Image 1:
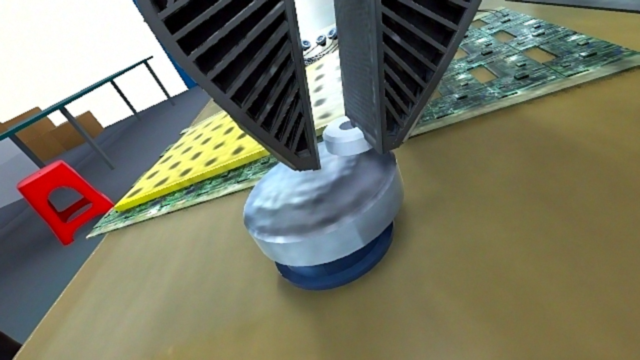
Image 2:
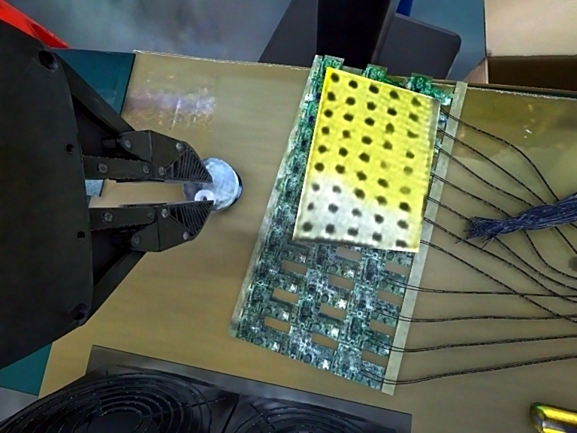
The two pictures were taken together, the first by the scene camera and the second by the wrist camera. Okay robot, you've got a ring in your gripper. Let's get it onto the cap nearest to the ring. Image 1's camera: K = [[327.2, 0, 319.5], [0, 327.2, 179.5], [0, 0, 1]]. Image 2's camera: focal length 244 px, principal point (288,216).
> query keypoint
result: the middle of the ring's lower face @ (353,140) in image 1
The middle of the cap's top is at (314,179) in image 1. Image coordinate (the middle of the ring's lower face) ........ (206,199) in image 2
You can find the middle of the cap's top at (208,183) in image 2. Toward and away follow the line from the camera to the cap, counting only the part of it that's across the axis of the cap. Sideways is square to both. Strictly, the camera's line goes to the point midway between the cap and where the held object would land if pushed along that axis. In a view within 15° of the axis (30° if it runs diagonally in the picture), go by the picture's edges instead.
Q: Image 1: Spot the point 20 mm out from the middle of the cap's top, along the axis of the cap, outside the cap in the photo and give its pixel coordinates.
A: (284,117)
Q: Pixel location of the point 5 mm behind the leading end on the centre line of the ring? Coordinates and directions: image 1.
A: (349,124)
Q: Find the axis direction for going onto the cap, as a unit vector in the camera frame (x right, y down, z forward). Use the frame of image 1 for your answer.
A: [0.38, 0.78, 0.50]
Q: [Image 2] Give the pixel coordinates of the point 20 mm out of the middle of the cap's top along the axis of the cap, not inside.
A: (197,176)
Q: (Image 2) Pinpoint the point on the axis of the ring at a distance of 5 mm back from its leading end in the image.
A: (203,199)
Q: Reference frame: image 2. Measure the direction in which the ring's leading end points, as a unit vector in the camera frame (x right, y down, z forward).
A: [0.10, 0.02, 0.99]
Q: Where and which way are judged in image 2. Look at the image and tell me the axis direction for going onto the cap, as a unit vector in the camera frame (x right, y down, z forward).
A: [0.09, 0.14, 0.99]
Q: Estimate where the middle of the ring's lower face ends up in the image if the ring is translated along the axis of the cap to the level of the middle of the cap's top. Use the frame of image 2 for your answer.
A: (208,200)
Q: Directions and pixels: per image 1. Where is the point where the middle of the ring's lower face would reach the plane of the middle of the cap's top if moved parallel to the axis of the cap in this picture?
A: (359,155)
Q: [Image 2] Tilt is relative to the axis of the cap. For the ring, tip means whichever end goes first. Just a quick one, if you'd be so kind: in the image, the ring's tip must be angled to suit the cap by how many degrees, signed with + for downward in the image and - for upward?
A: +6°
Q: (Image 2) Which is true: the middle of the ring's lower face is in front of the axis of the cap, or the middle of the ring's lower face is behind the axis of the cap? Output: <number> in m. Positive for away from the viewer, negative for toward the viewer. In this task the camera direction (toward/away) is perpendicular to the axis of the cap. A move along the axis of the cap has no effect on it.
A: -0.0081
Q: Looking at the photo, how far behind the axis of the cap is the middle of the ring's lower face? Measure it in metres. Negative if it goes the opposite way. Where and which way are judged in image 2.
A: -0.0081
